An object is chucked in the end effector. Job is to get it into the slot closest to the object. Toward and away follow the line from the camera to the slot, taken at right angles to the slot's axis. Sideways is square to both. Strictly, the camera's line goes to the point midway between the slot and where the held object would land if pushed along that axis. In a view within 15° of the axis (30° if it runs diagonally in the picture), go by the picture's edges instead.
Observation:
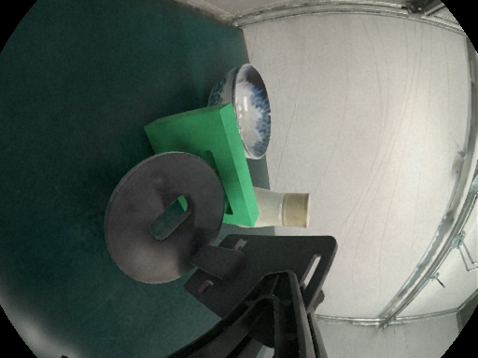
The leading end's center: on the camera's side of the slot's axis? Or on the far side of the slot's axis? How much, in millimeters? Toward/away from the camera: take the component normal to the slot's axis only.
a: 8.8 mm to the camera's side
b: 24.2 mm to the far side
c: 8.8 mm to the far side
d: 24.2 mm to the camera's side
a

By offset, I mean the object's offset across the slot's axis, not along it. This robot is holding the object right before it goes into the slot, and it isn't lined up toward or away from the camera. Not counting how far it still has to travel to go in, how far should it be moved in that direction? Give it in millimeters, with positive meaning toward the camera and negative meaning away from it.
-8.8 mm

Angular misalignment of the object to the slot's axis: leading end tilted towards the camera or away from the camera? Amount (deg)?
towards, 11°

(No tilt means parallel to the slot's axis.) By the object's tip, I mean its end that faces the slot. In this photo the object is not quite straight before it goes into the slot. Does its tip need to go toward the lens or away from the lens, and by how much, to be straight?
Away from the lens, 11°

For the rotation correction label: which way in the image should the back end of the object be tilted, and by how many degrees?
Right, 9°

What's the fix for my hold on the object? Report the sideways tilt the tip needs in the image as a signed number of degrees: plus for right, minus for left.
-9°
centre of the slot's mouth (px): [218, 186]
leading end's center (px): [218, 181]
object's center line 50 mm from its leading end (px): [167, 229]
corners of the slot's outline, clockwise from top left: [199, 150], [210, 150], [233, 215], [223, 213]
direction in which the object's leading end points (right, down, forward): [0.57, -0.58, 0.58]
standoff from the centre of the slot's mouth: 3.3 mm
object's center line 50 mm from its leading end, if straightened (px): [180, 234]
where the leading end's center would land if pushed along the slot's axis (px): [220, 178]
